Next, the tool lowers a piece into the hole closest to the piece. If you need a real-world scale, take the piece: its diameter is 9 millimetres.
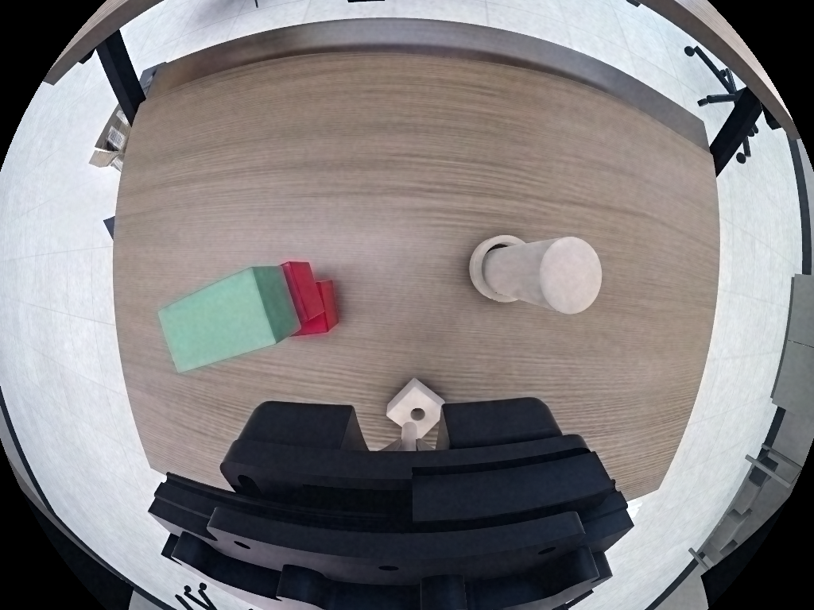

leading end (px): (409, 428)
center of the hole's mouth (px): (417, 414)
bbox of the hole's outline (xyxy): [410, 408, 425, 420]
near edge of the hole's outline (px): (417, 408)
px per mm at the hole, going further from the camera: 1.3
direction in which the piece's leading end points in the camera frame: [0.02, -0.02, 1.00]
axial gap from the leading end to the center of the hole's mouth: 16.6 mm
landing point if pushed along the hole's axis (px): (409, 415)
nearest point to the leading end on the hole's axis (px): (418, 427)
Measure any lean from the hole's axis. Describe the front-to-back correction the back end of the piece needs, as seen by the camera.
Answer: Leaning away from the camera
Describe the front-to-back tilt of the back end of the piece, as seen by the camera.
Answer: Leaning toward the camera
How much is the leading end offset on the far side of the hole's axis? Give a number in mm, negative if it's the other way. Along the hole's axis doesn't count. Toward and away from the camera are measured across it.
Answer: 0.0
